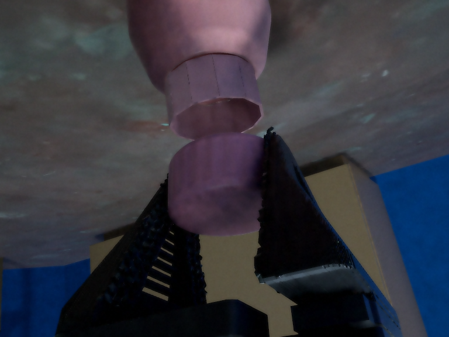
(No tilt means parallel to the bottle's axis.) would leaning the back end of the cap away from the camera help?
yes

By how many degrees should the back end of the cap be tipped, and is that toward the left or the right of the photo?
4.2°, toward the right.

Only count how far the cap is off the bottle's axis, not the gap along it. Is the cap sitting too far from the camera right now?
No

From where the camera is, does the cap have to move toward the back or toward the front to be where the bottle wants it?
back
